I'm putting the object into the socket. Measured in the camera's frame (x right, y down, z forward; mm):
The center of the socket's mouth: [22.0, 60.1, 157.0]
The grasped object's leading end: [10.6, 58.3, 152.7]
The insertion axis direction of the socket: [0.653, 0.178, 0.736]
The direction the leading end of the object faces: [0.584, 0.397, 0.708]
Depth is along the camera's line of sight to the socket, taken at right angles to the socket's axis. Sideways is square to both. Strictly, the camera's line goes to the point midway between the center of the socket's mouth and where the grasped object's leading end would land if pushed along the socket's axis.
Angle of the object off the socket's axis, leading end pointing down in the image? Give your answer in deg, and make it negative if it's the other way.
12
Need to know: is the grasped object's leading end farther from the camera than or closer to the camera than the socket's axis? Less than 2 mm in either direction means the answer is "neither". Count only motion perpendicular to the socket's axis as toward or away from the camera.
Farther
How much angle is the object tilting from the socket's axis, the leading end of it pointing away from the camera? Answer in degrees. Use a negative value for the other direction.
7
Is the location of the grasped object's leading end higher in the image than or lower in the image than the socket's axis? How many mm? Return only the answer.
2.0 mm higher
